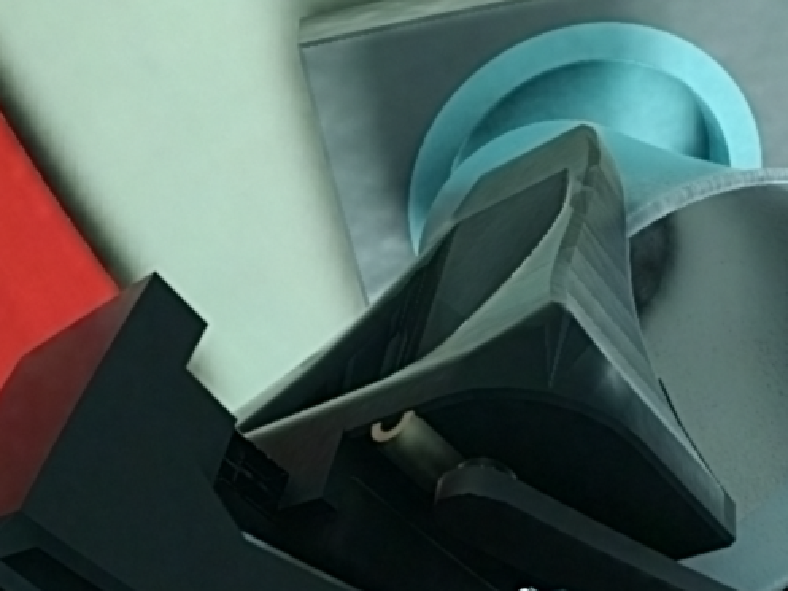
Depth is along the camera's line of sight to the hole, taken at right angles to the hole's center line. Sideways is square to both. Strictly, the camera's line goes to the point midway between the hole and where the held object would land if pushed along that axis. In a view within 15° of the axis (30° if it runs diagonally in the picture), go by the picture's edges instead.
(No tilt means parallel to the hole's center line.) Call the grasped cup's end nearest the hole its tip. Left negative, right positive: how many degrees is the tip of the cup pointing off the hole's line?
-11°
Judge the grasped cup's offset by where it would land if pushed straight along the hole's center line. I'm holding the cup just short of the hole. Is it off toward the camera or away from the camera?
It's off away from the camera.
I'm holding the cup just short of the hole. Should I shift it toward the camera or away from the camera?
I should shift it toward the camera.
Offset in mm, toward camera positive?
-1.8 mm
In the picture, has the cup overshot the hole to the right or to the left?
It has overshot to the left.
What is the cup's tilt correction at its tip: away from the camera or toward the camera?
The tip needs 5° toward the camera.
